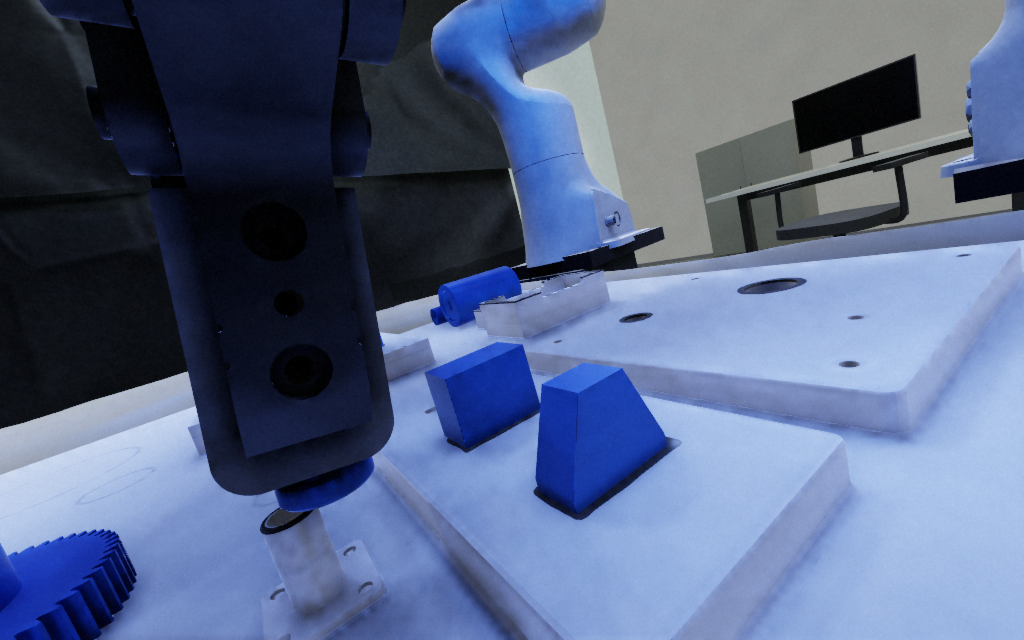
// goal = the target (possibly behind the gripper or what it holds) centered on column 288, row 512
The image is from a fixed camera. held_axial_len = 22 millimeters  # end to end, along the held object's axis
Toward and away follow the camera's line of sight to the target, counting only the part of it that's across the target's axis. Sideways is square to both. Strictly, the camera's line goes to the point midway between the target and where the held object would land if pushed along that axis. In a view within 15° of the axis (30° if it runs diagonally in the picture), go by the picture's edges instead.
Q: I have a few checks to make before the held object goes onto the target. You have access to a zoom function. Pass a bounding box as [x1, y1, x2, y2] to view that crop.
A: [210, 380, 470, 640]
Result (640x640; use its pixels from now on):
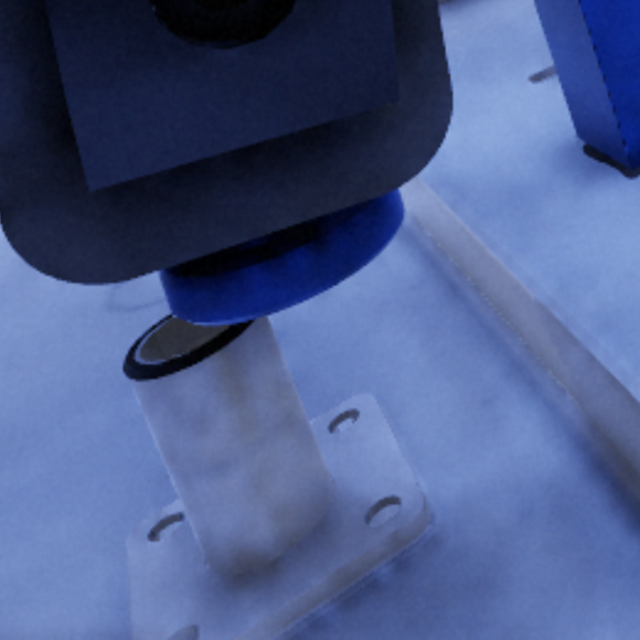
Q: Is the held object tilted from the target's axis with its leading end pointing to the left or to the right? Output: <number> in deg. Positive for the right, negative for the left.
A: -3.4
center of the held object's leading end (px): (294, 259)
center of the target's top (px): (192, 326)
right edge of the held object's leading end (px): (404, 209)
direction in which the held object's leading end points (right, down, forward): [0.21, 0.97, 0.14]
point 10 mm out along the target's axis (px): (136, 189)
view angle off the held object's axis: 68.0°
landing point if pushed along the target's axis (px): (304, 286)
